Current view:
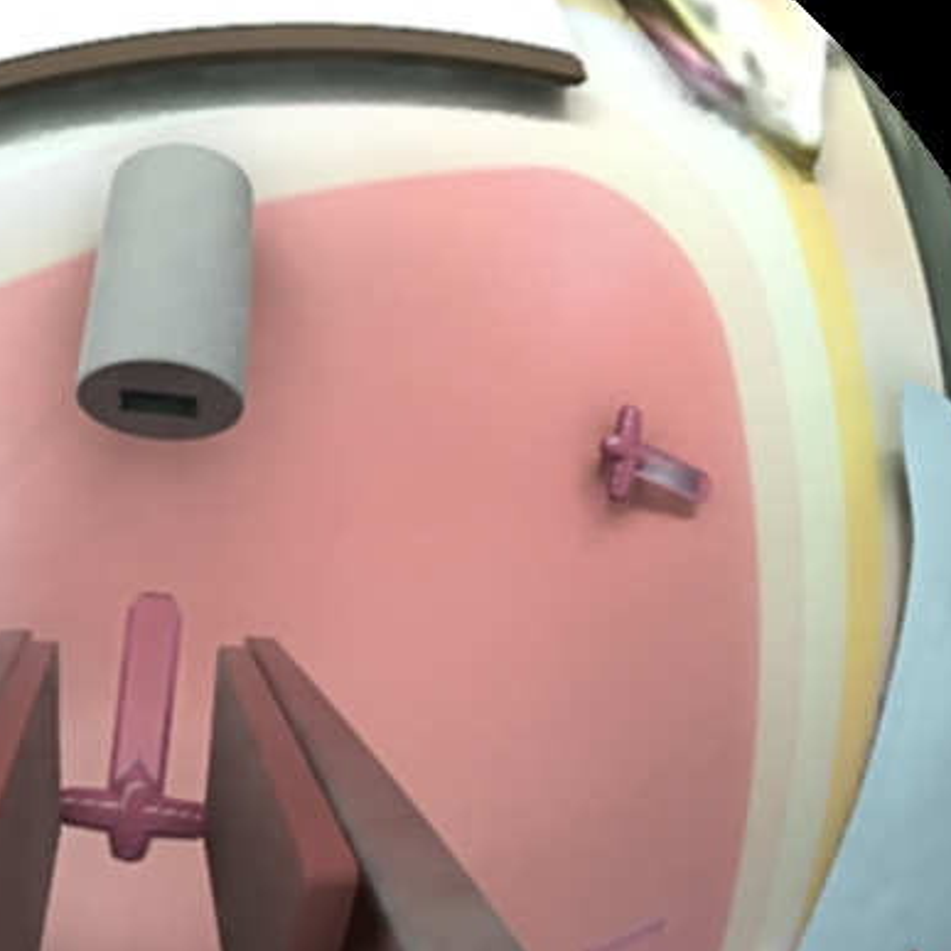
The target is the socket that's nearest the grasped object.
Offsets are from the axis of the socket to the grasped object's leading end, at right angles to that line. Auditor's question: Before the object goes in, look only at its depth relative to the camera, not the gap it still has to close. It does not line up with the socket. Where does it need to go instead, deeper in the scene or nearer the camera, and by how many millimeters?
Nearer the camera, 4 mm

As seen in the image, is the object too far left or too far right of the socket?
Too far right

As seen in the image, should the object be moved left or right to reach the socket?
Left

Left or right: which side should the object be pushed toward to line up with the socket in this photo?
left
